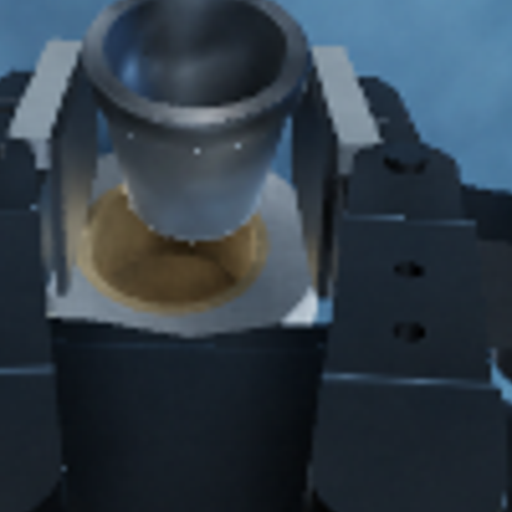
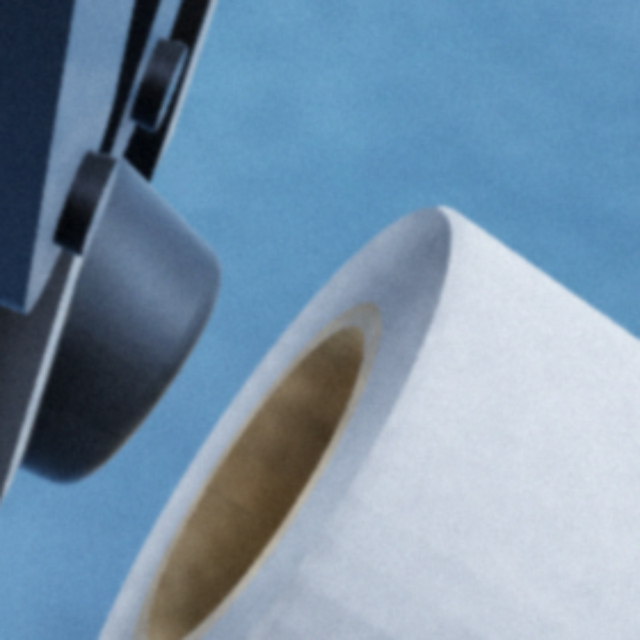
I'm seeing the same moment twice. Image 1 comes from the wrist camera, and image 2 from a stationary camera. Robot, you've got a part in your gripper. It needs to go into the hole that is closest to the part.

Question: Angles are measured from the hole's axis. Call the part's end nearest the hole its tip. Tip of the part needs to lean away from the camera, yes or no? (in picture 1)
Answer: No
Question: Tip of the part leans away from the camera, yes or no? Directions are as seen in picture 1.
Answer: Yes
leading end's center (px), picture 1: (194, 196)
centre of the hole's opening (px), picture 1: (171, 240)
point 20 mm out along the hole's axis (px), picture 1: (171, 152)
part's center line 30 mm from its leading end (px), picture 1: (196, 51)
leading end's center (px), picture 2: (146, 376)
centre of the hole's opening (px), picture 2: (253, 486)
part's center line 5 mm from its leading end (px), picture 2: (90, 337)
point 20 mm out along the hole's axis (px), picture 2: (22, 337)
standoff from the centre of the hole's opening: 11 mm
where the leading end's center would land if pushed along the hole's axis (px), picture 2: (265, 453)
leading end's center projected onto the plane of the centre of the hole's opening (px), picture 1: (193, 241)
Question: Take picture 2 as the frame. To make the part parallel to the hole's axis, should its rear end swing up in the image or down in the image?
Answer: down
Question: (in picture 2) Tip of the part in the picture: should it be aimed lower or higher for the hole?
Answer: higher
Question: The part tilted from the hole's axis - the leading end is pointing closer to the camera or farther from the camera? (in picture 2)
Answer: farther
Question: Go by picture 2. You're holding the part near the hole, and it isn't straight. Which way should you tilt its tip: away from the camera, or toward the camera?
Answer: toward
